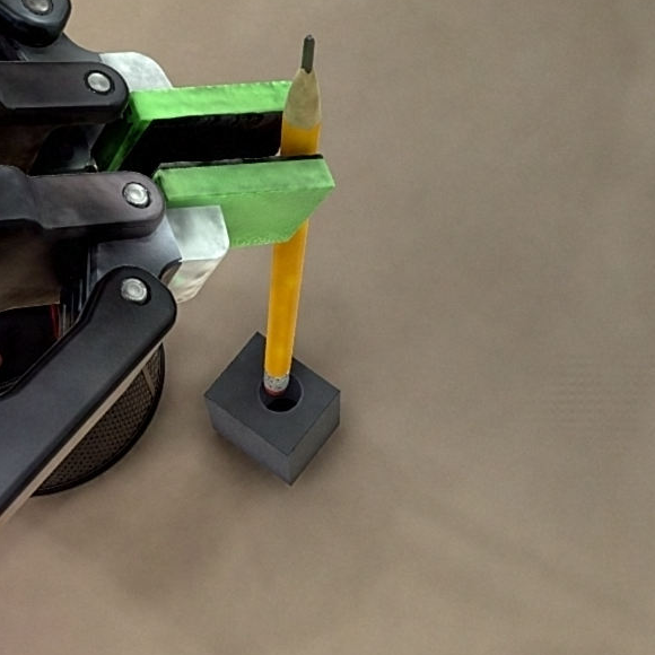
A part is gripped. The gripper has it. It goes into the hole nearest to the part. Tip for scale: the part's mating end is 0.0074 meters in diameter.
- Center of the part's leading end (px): [275, 385]
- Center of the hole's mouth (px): [280, 391]
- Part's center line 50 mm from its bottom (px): [281, 323]
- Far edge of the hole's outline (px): [277, 372]
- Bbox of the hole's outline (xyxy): [259, 372, 301, 412]
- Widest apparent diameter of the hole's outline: 42 px
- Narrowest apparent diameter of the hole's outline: 40 px
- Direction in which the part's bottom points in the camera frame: [-0.14, 0.42, 0.89]
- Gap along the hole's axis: 1 mm
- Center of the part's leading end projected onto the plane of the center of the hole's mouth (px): [275, 386]

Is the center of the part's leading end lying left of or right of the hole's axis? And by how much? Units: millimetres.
Left, 1 mm

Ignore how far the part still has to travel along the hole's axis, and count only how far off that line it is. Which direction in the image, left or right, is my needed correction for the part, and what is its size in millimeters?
Right, 1 mm

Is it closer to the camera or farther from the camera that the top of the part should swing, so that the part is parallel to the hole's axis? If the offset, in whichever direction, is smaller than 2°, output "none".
none

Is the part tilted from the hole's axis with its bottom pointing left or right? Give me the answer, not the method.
Left

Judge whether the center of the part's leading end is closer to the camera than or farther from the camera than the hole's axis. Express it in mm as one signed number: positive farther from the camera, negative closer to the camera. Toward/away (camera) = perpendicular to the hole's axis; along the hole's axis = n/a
2
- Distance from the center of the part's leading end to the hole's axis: 2 mm
